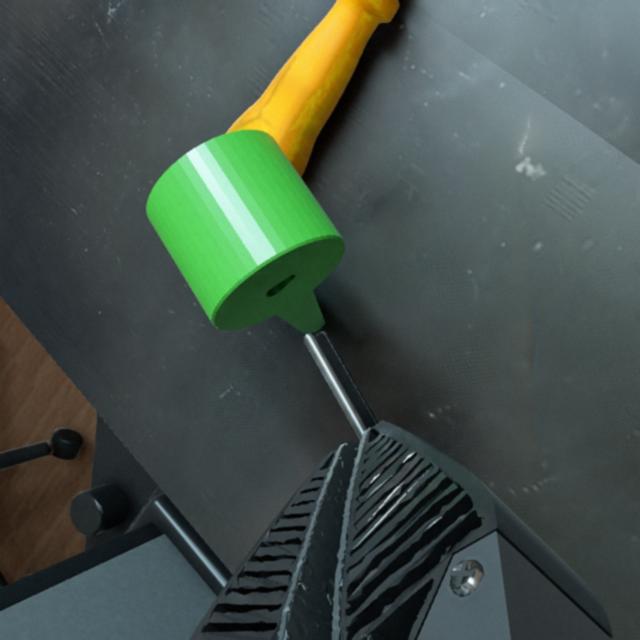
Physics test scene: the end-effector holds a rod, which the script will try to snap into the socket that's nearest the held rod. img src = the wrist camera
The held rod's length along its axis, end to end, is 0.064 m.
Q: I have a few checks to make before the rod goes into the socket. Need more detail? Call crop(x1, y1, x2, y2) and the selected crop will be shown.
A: crop(110, 190, 410, 490)
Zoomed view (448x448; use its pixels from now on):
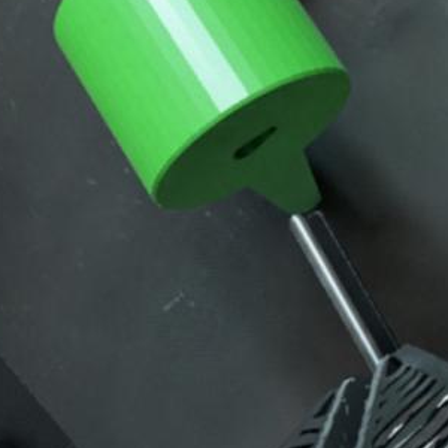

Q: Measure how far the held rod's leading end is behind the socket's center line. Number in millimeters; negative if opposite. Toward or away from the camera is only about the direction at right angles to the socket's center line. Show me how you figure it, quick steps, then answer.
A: Leading end at (301, 212), socket at (255, 144)
Gap along the axis ≈ 15.2 mm
Pushed straight in, it lands at (246, 126)
Its miss has a component of 19.7 px toward the viewer
Scale that way ≈ 2.15 px/mm
Offset = 19.7 / 2.15 = 9.2 mm
Answer: -9.2
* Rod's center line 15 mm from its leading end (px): (354, 303)
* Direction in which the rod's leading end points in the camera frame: [-0.48, -0.84, 0.24]
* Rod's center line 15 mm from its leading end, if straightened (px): (359, 300)
